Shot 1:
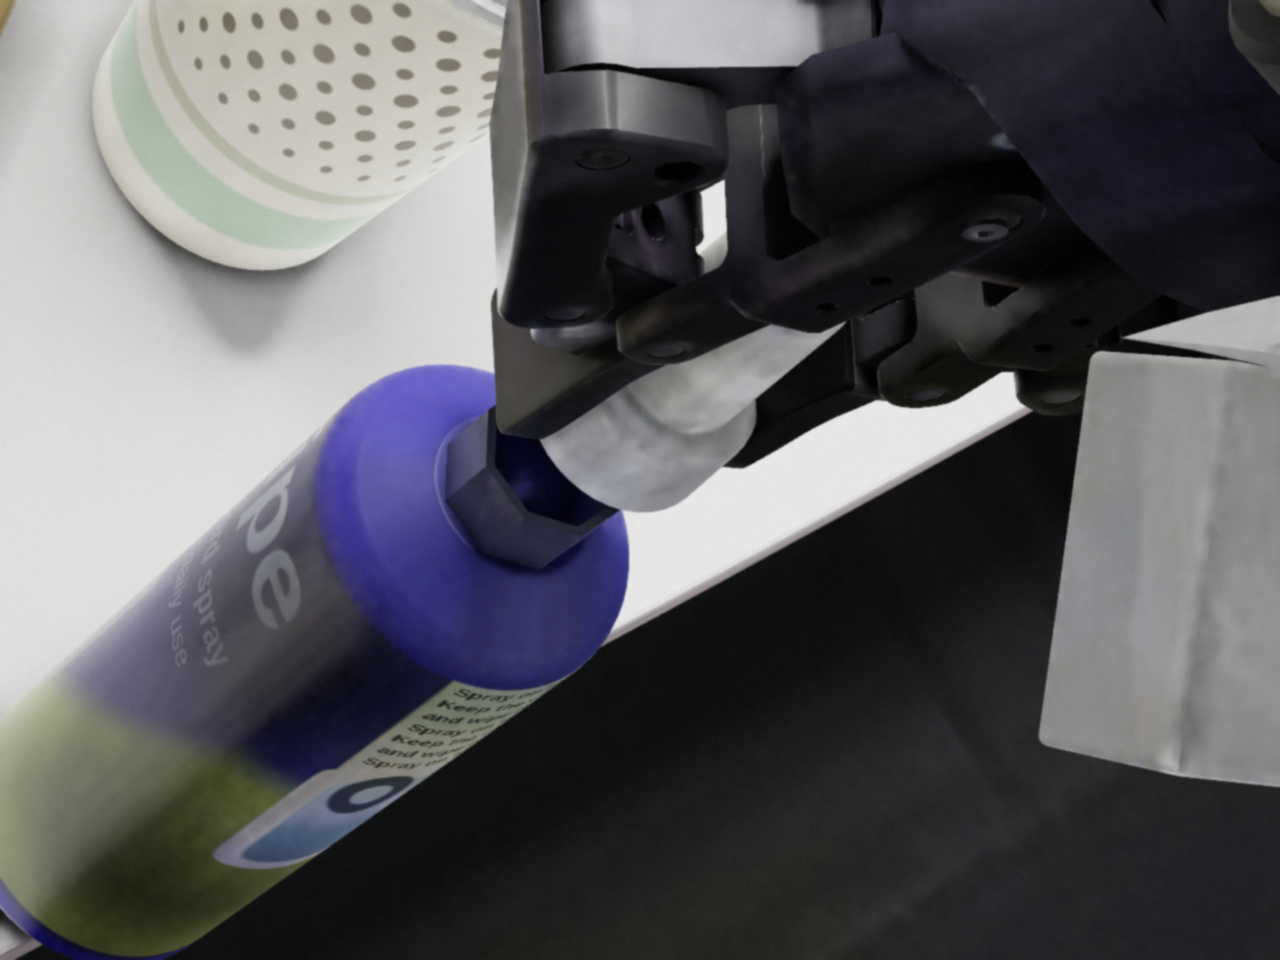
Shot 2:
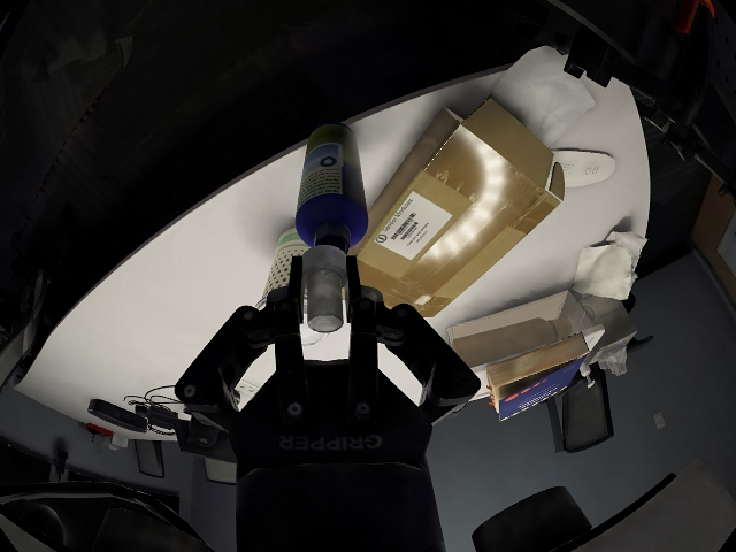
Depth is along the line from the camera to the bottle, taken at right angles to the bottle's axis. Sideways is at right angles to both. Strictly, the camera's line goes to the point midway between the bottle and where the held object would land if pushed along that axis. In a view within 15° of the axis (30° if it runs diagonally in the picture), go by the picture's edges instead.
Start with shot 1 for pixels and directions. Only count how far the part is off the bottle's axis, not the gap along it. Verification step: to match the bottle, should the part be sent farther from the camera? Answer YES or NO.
NO
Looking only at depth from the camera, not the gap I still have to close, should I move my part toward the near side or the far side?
Toward the near side.
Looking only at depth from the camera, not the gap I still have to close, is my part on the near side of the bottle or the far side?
It's on the far side.
